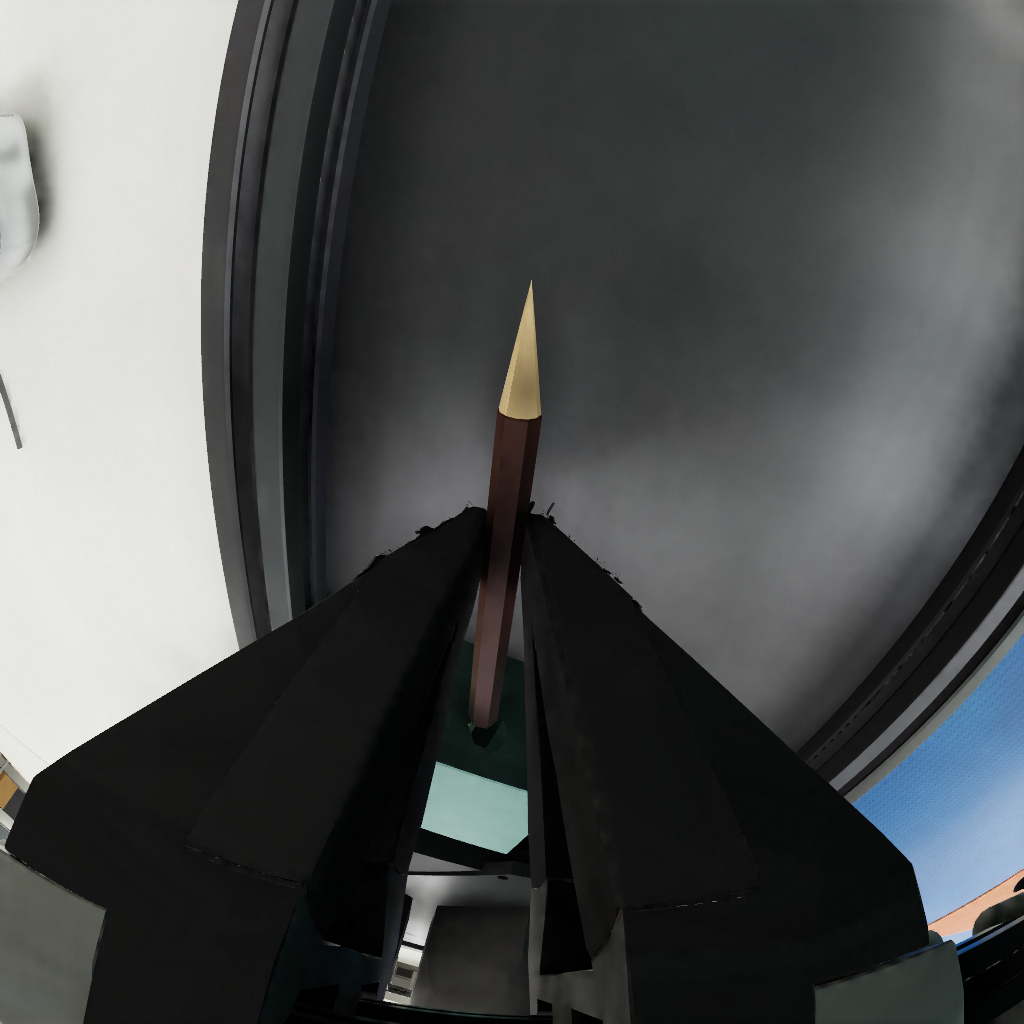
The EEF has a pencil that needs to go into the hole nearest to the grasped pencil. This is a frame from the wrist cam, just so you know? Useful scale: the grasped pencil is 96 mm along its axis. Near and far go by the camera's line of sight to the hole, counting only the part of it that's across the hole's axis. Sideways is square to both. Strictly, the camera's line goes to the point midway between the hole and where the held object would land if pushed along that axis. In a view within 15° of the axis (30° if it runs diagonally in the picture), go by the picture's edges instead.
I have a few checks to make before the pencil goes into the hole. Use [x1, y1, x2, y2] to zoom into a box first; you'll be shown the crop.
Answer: [420, 620, 590, 790]
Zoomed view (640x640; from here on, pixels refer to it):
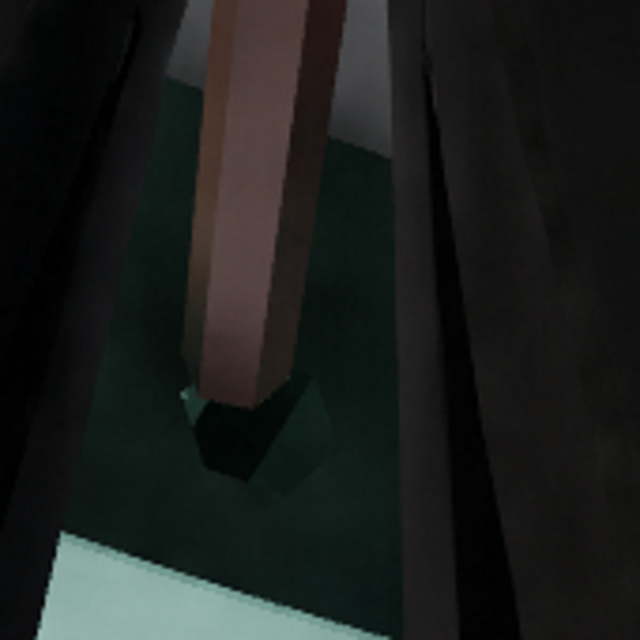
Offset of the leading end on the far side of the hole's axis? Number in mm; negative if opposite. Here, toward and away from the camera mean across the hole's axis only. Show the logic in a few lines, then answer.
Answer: Leading end at [235, 369], hole at [260, 421]
Gap along the axis ≈ 0.7 mm
Pushed straight in, it lands at [232, 374]
Its miss has a component of 27.0 px away from the camera
Scale that way ≈ 12.75 px/mm
Offset = 27.0 / 12.75 = 2.1 mm
Answer: 2.1
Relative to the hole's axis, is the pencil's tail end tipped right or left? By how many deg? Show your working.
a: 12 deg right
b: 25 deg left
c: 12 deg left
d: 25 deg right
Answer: Leading end at [235, 369]
30 mm back along its center line: [278, 41]
If it were straight, that would be at [392, 81]
The difference has a component of 119.1 px left
At about 18.9 px/mm, that's 119.1 / 18.9 = 6.3 mm
Its tail end leans asin(6.3 / 30) = 12° that way, so its leading end points right
Answer: c
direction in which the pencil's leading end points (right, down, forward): [-0.11, 0.84, 0.53]
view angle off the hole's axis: 34 deg
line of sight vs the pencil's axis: 36 deg
